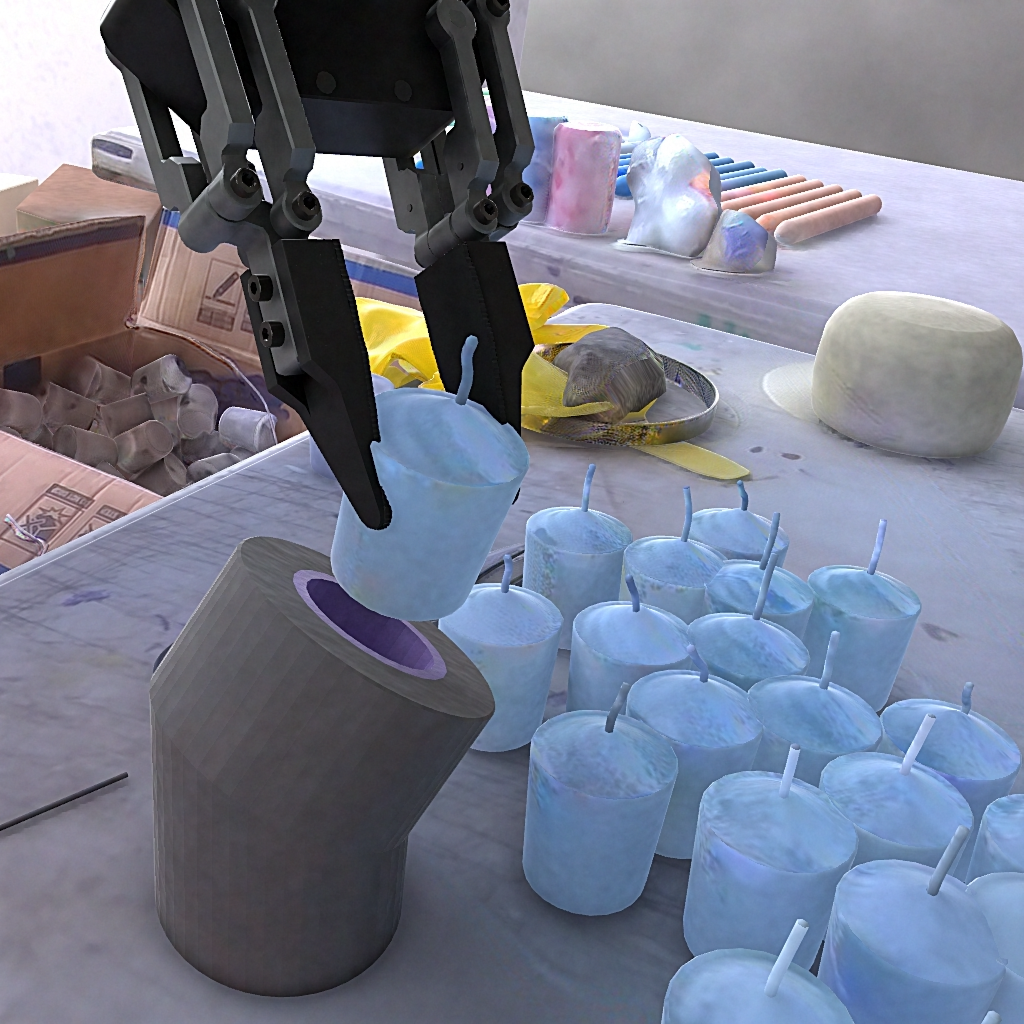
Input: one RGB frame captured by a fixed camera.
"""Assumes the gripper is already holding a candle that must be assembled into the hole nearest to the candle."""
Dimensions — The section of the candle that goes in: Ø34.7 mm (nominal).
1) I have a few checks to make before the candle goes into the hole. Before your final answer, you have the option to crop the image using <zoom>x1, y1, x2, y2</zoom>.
<zoom>100, 190, 690, 780</zoom>
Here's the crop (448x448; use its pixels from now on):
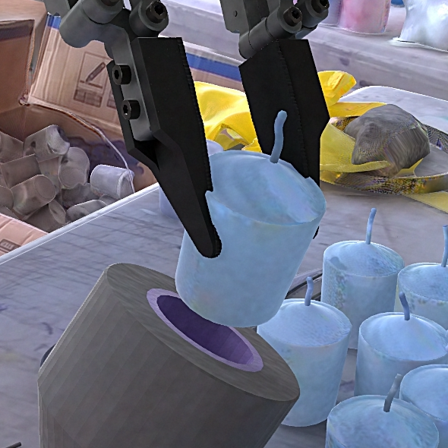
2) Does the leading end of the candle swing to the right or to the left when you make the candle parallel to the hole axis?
left
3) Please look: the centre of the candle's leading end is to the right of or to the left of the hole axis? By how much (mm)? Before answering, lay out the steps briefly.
Leading end at (227, 293), hole at (205, 329)
Gap along the axis ≈ 13.6 mm
Pushed straight in, it lands at (203, 328)
Its miss has a component of 2.5 px to the left
Scale that way ≈ 3.23 px/mm
Offset = 2.5 / 3.23 = 0.8 mm
Answer: left, 0.8 mm
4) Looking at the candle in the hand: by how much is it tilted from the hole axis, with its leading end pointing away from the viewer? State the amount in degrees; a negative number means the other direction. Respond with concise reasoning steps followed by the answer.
If it were straight, the candle would be seen about 77° from end-on
It's seen about 52° from end-on
Its tail end leans 77 - 52 = 25° toward the viewer, so its leading end points away from the viewer
Answer: 25
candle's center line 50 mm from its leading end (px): (272, 157)
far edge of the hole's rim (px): (214, 316)
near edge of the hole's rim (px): (196, 343)
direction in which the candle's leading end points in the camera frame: [-0.30, 0.78, 0.55]
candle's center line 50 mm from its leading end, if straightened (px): (319, 158)
